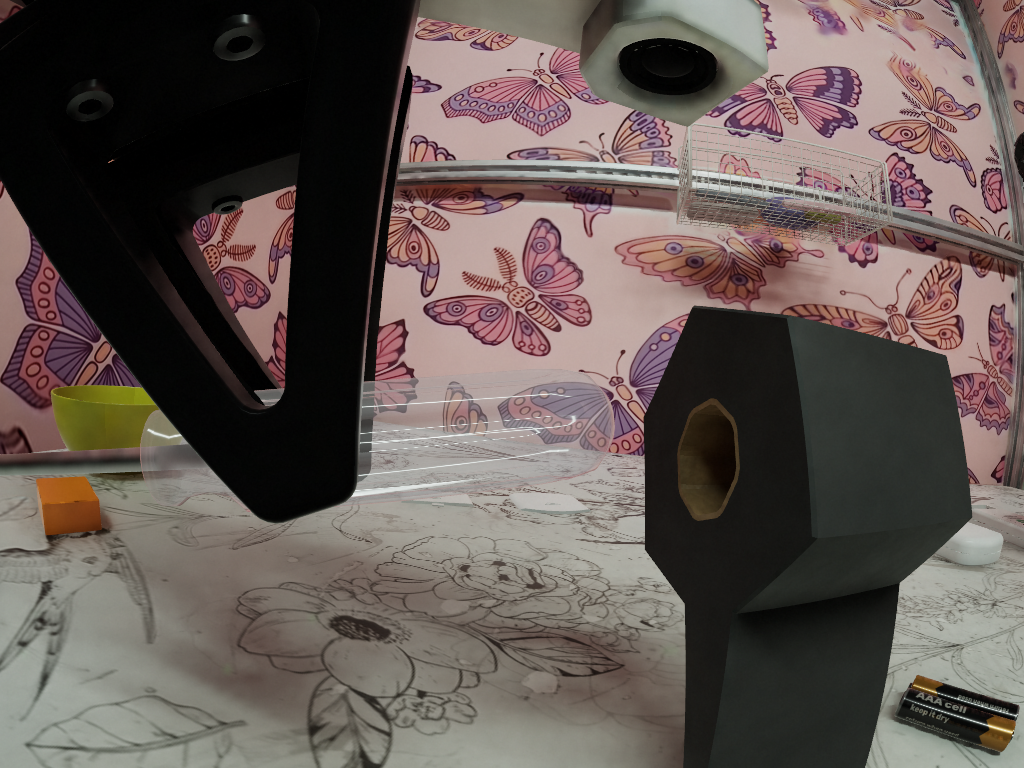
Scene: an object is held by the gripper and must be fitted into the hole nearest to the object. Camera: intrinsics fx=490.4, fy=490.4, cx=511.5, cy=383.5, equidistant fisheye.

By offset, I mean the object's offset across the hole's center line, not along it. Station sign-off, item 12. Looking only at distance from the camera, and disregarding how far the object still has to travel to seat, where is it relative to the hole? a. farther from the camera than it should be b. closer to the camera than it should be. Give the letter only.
a

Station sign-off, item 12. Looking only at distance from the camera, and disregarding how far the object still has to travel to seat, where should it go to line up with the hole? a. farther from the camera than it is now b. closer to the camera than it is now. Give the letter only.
b

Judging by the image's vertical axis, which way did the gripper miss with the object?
Up

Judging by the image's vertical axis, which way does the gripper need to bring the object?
Down

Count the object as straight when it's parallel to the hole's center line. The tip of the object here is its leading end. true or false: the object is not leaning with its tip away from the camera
false

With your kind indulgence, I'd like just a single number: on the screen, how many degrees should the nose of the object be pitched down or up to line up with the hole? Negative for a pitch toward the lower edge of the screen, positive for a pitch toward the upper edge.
-11°

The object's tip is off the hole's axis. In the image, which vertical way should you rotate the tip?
Down
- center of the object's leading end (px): [606, 419]
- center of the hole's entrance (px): [705, 460]
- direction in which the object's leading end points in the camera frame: [0.97, -0.08, 0.24]

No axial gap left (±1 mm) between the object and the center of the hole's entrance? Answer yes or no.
no
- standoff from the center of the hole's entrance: 18.5 mm
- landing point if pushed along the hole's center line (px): [701, 426]
